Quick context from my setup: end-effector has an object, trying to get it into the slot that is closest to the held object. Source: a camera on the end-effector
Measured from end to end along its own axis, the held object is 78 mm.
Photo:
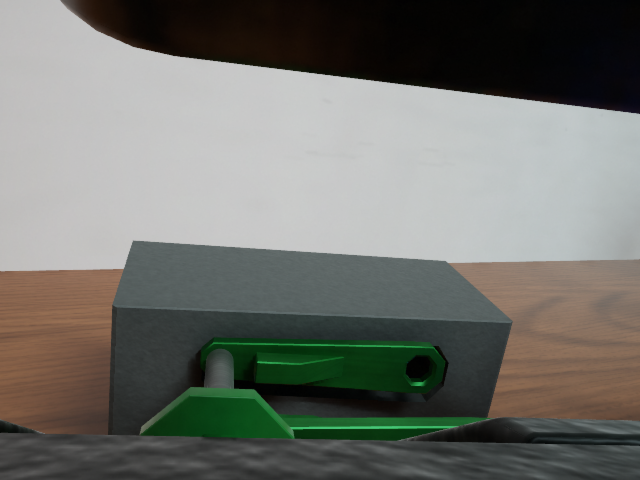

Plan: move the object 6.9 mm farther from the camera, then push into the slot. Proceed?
No. Swing the object's tail end 7° farther from the camera, pivoting on its leading end. Then make that move, and slide it straight in.
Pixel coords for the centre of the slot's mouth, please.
[330, 372]
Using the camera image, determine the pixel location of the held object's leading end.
[324, 360]
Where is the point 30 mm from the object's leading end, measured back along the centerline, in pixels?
[345, 416]
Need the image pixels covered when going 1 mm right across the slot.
3.5
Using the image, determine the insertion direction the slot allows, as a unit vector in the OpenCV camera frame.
[-0.20, -0.32, 0.93]
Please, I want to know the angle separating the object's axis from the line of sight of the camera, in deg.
26°
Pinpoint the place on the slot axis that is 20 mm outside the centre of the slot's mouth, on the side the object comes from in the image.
[346, 415]
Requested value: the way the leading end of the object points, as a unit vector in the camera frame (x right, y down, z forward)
[-0.15, -0.22, 0.96]
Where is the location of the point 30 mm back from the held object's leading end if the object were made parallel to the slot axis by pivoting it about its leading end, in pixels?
[351, 428]
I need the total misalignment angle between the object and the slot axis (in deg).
7°
